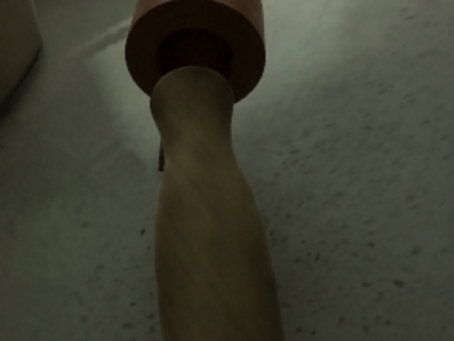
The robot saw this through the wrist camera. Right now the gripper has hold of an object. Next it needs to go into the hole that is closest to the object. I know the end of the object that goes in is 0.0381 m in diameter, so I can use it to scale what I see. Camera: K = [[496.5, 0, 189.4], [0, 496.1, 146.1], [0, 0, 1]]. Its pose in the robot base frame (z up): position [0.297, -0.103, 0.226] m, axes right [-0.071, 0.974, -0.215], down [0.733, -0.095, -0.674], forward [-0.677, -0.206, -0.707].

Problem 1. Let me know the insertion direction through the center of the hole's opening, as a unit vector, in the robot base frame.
[-1.00, 0.00, 0.00]

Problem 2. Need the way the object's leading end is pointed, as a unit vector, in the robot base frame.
[-0.99, -0.15, 0.00]

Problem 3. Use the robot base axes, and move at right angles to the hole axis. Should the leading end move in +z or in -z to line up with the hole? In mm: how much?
+z, 2 mm

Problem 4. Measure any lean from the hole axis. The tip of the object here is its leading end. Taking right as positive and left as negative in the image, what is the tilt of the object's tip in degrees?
-8°

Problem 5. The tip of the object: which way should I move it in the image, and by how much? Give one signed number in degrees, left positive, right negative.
-8°

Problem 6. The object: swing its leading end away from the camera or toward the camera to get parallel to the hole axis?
toward

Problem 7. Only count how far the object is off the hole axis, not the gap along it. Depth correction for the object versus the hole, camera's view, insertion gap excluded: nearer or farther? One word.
nearer

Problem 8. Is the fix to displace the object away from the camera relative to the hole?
No

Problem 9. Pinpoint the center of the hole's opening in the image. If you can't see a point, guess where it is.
[194, 61]

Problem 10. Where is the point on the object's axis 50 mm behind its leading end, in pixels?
[201, 176]

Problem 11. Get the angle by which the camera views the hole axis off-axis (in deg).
38°

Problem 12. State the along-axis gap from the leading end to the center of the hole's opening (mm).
21 mm

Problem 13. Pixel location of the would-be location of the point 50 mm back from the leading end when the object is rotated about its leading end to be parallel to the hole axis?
[181, 179]

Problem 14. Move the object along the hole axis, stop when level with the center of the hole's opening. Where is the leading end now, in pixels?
[193, 65]

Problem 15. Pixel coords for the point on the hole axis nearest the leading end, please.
[191, 90]
